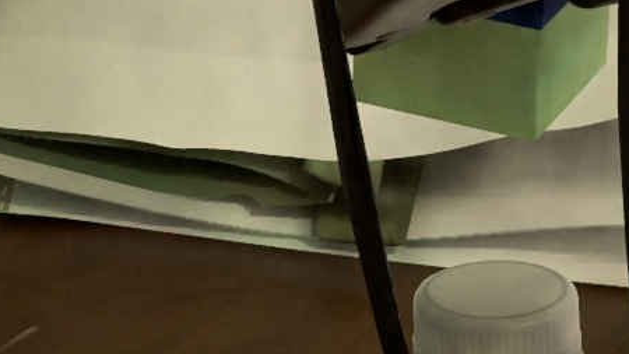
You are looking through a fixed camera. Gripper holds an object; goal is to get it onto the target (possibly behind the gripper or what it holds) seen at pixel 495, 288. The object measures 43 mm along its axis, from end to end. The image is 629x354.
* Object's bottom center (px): [481, 82]
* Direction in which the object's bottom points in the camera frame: [-0.03, 0.90, 0.44]
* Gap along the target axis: 37.4 mm
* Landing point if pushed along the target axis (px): [487, 293]
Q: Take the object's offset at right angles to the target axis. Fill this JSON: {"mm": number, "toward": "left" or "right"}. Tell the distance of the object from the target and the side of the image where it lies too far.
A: {"mm": 1.3, "toward": "left"}
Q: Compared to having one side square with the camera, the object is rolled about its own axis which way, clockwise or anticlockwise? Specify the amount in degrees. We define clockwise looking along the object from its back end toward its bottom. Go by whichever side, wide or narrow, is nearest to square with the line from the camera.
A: Clockwise, 21.9°
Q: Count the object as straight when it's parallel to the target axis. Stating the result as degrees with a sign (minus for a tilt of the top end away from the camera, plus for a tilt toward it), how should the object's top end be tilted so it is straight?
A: -6.4°
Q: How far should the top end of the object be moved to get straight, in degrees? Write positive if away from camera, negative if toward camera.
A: +6.4°
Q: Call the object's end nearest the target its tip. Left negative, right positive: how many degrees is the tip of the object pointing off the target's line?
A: -3.8°
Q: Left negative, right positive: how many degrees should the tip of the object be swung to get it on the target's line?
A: 3.8°
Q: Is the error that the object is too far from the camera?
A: No
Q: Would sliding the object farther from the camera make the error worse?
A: No
